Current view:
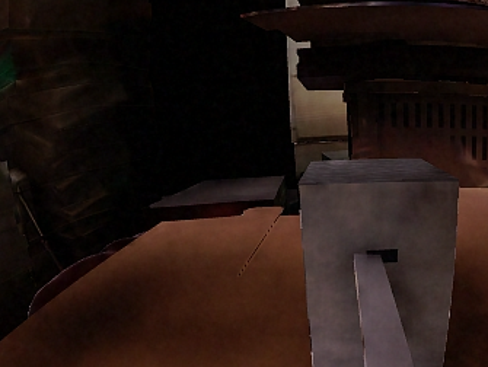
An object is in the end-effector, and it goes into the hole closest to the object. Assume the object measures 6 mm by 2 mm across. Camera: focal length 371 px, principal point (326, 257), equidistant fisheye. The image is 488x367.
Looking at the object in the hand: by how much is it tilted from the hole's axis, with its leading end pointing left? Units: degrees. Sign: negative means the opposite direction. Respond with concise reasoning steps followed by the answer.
Leading end at (367, 258)
30 mm back along its center line: (381, 327)
If it were straight, that would be at (380, 329)
The difference has a component of 1.2 px right
At about 6.51 px/mm, that's 1.2 / 6.51 = 0.2 mm
Its tail end leans asin(0.2 / 30) = 0° that way
So: 0
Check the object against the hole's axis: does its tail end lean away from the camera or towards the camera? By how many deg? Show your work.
Leading end at (367, 258)
30 mm back along its center line: (381, 327)
If it were straight, that would be at (380, 329)
The difference has a component of 2.7 px towards the camera
At about 5.43 px/mm, that's 2.7 / 5.43 = 0.5 mm
Its tail end leans asin(0.5 / 30) = 1° that way, so its leading end points away from the camera
So: 1° towards
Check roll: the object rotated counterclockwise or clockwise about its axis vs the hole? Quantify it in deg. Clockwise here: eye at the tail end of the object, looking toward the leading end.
3° clockwise
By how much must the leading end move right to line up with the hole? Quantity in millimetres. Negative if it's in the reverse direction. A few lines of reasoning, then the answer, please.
Leading end at (367, 258), hole at (382, 256)
Gap along the axis ≈ 0.2 mm
Pushed straight in, it lands at (366, 258)
Its miss has a component of 15.2 px left
Scale that way ≈ 4.39 px/mm
Offset = 15.2 / 4.39 = 3.5 mm
So: 3.5
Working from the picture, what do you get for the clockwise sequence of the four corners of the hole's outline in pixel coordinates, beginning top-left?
(366, 250), (397, 249), (397, 262), (366, 263)
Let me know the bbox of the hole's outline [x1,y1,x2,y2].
[366, 249, 397, 263]
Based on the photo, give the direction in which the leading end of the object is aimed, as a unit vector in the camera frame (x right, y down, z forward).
[0.03, -0.35, 0.94]
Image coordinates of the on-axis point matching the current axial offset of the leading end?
(382, 256)
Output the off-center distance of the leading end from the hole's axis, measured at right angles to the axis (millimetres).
3.5
